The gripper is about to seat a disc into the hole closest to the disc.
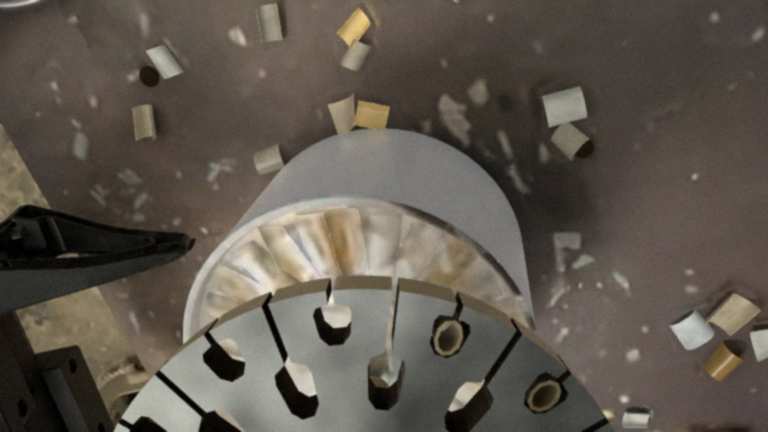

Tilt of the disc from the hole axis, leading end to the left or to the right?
left
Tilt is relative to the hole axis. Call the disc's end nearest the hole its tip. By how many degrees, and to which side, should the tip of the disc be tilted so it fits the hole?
3.6° to the right
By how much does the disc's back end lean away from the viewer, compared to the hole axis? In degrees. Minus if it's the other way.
-15.5
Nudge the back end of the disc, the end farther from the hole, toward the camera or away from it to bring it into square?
Away from it
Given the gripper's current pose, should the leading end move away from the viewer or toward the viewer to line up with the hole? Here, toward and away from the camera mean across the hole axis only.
toward
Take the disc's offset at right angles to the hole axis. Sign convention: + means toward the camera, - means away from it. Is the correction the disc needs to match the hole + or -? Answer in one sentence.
The correction is +.
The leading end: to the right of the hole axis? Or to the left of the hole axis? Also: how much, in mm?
8 mm right
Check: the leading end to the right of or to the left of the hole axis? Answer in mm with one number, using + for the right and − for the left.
+8
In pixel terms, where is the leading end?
(372, 393)
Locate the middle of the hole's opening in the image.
(357, 362)
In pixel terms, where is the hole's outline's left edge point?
(324, 353)
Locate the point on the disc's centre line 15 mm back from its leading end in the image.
(371, 412)
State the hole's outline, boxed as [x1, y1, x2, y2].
[323, 332, 391, 390]
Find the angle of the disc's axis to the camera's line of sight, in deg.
23.6
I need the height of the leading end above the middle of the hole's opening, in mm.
10
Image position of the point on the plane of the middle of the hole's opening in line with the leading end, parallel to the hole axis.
(376, 376)
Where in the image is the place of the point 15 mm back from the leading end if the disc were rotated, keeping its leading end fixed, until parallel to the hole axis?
(366, 421)
